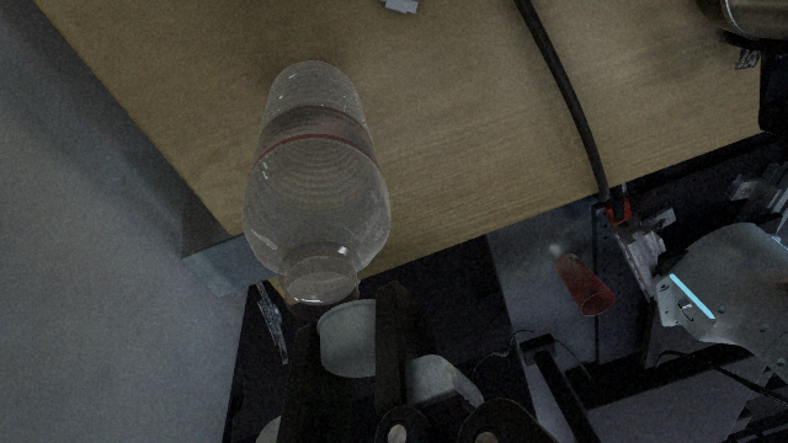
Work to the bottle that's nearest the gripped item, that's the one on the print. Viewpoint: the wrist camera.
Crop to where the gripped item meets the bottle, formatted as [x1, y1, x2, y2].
[250, 213, 480, 443]
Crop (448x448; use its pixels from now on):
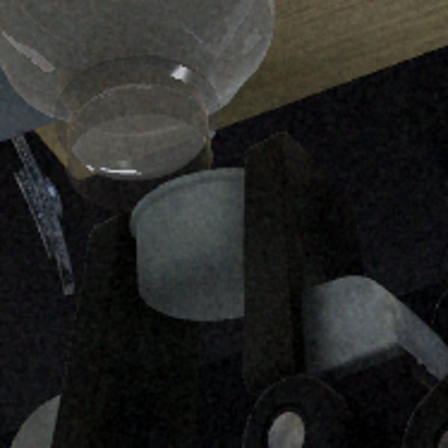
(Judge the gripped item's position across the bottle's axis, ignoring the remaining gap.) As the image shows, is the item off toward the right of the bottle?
Yes
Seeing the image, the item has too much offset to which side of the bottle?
The right
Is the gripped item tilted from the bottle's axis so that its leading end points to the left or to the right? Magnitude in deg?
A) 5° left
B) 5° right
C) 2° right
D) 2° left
C
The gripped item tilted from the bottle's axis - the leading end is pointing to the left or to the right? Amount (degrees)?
right, 2°
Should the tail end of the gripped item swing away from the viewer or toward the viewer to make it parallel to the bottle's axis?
toward
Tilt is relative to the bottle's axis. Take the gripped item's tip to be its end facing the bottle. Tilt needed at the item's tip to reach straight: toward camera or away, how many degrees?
Away, 9°
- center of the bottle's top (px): (139, 134)
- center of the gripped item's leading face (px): (219, 215)
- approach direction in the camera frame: [-0.18, -0.60, 0.78]
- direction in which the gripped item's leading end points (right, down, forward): [-0.14, -0.72, 0.68]
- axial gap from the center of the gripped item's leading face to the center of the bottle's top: 20.0 mm
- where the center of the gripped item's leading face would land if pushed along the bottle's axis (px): (207, 127)
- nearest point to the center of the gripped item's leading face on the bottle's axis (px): (143, 224)
